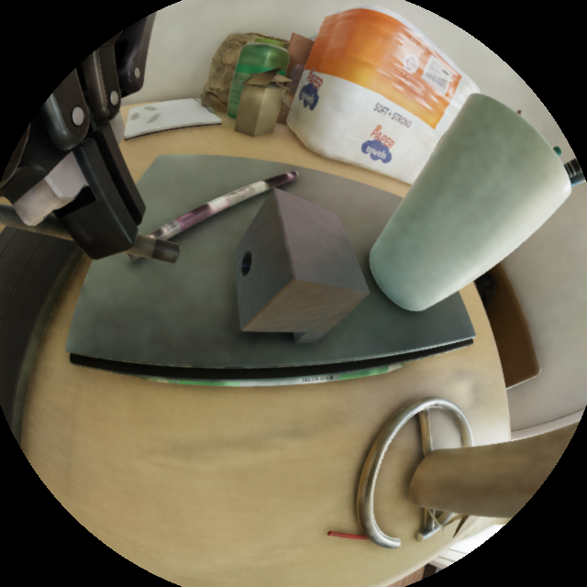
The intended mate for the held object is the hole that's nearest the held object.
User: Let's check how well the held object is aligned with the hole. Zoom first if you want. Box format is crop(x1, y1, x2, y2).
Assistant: crop(120, 160, 290, 330)
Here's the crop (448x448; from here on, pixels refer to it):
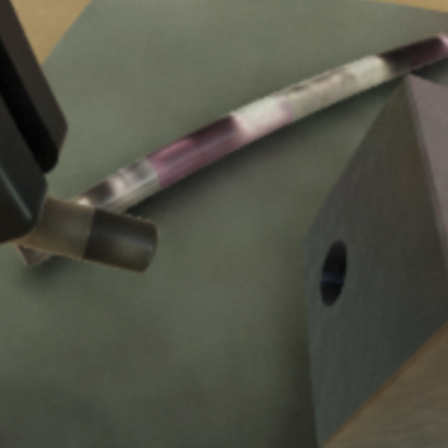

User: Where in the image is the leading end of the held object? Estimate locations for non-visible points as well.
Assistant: (153, 249)

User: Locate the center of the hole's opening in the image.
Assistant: (333, 273)

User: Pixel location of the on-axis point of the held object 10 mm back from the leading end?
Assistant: (90, 234)

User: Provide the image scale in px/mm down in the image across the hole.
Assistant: 6.4

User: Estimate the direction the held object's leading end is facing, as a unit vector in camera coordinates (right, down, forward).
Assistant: [0.75, 0.17, 0.64]

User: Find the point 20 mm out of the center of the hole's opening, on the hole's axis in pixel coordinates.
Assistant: (206, 251)

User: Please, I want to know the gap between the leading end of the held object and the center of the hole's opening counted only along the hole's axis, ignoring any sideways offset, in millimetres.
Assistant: 27.5 mm

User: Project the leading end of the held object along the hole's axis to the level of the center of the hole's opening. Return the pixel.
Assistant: (321, 276)

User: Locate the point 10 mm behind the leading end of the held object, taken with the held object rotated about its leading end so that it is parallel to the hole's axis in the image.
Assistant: (89, 239)

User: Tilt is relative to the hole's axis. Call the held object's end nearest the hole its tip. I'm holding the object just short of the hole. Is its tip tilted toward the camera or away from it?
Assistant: Away from the camera.

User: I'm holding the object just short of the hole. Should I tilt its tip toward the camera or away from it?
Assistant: Toward the camera.

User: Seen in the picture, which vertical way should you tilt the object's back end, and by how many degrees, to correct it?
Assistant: Down, 5°

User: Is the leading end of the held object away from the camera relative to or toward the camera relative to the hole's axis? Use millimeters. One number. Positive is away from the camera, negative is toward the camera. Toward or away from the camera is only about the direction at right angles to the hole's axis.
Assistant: 4.9

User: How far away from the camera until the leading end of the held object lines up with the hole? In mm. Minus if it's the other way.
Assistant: -4.9
